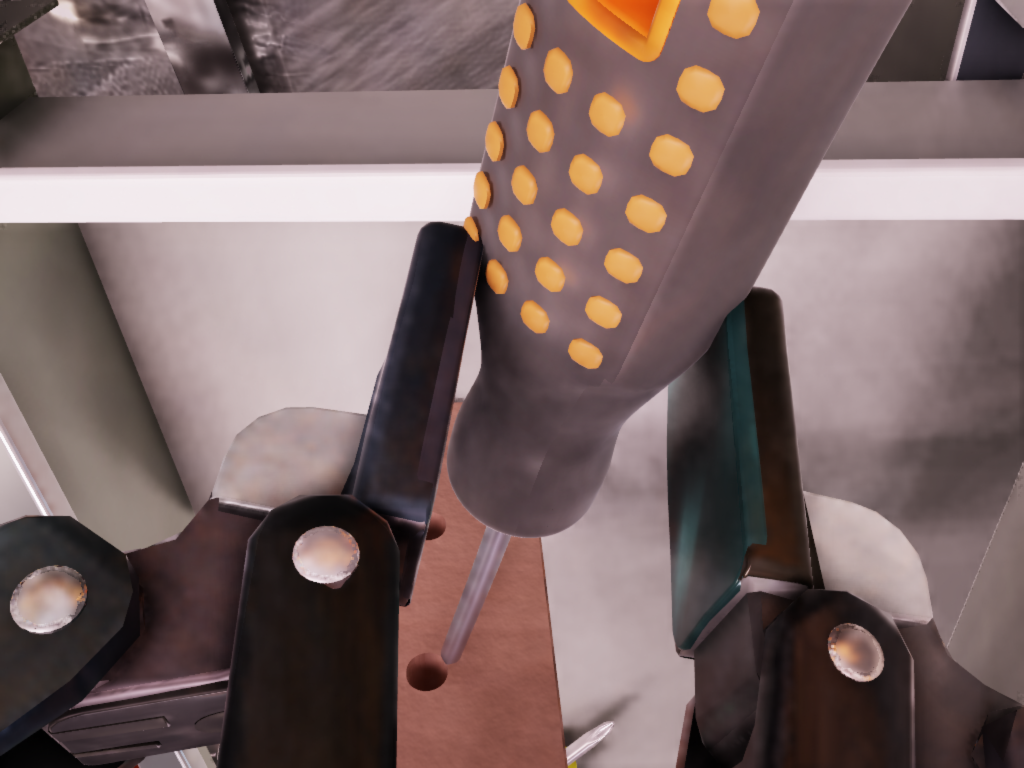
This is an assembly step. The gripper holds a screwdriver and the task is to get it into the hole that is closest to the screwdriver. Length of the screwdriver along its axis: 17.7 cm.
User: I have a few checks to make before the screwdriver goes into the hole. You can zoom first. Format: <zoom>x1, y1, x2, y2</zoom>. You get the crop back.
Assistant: <zoom>320, 540, 540, 760</zoom>
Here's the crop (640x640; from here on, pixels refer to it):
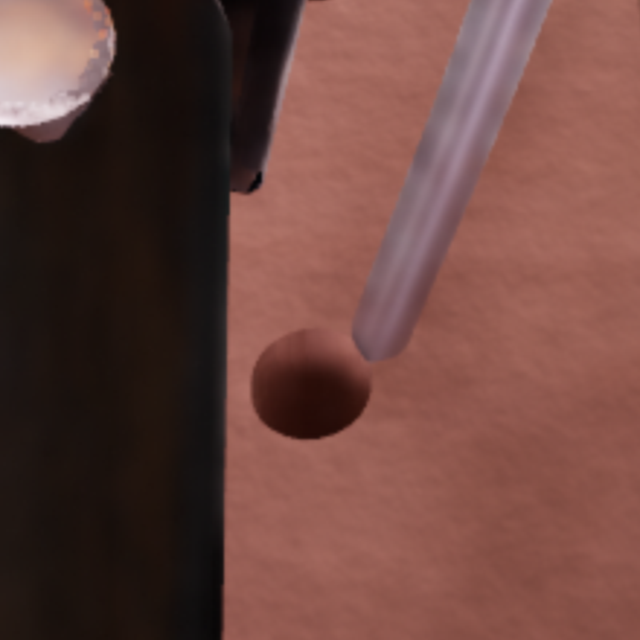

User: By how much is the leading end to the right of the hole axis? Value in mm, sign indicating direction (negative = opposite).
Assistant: +5

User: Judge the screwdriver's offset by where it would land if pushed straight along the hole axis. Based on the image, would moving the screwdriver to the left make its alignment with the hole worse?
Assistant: No

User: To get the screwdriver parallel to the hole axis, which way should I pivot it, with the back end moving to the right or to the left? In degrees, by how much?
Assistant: 10° left

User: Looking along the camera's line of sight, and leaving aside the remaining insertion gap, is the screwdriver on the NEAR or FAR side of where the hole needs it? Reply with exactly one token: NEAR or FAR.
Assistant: NEAR

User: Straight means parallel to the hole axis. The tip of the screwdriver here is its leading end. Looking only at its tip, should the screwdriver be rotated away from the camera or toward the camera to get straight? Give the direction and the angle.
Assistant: Toward the camera, 13°

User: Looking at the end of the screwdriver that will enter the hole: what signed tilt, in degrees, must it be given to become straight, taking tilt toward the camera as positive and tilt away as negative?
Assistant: 13°
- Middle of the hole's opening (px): [311, 382]
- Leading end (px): [371, 353]
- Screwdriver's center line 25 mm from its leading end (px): [428, 206]
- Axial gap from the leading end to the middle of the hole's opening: 9 mm
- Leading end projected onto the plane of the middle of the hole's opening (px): [376, 421]
